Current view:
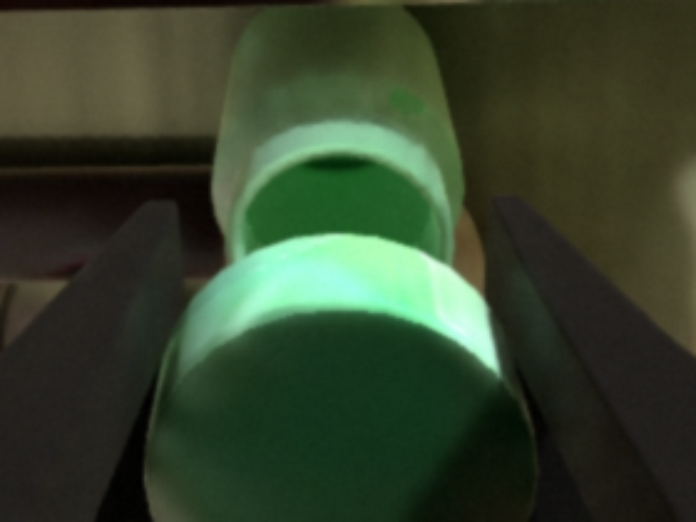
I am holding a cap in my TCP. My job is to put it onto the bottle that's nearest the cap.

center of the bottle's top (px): [339, 250]
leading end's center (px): [337, 388]
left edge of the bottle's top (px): [223, 252]
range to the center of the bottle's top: 13.5 cm
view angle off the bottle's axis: 31°
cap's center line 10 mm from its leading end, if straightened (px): [339, 474]
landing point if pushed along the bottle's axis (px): [333, 208]
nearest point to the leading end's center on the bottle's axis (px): [344, 440]
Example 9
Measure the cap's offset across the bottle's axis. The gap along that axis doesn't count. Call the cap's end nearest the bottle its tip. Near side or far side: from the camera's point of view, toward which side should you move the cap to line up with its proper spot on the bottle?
Far side
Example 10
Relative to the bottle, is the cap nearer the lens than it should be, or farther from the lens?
Nearer
